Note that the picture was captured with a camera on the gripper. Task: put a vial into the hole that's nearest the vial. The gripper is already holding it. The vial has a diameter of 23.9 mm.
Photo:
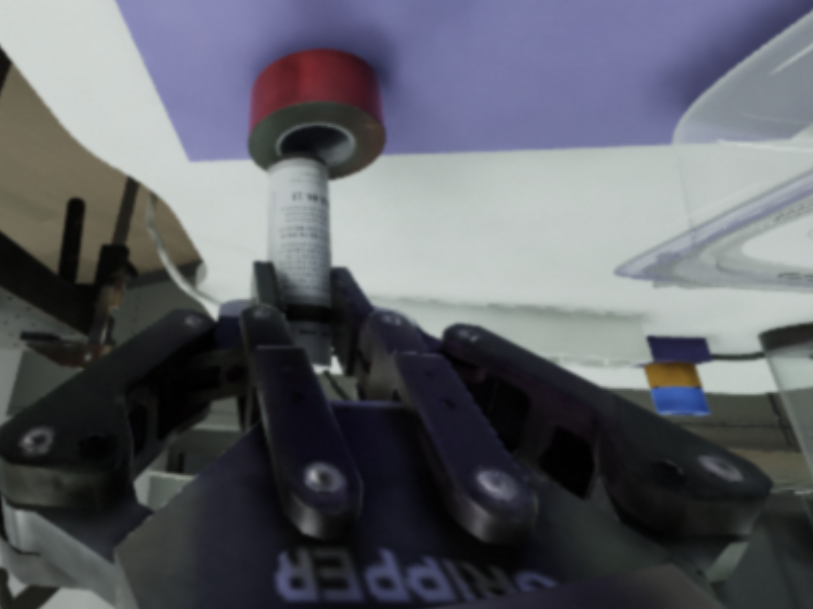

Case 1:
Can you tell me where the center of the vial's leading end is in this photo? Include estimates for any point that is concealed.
(297, 165)
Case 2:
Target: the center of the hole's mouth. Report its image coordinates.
(315, 147)
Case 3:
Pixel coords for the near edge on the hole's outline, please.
(316, 125)
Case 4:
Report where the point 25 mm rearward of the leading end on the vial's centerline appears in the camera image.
(298, 222)
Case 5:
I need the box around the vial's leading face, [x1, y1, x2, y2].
[268, 150, 327, 179]
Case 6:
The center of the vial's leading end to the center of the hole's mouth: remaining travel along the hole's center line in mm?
2 mm
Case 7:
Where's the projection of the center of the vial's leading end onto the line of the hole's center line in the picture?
(315, 151)
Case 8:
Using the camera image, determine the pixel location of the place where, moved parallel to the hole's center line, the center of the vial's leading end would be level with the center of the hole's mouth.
(297, 161)
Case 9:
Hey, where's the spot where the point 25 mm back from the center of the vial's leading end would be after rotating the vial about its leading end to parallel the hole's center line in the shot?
(296, 221)
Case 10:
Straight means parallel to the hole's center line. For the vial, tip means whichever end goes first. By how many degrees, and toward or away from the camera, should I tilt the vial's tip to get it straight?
3 degrees, away from the camera.
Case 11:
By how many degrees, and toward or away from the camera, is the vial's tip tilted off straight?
3 degrees, toward the camera.
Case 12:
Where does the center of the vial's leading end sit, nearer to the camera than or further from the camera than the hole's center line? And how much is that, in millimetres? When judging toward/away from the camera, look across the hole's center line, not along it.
9 mm further
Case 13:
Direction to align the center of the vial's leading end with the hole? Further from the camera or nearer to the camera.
nearer
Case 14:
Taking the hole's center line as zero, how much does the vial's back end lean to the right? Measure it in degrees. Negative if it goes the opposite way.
1
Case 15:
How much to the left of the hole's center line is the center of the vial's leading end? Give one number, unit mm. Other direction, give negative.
7
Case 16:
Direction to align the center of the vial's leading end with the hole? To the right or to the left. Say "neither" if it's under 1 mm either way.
right
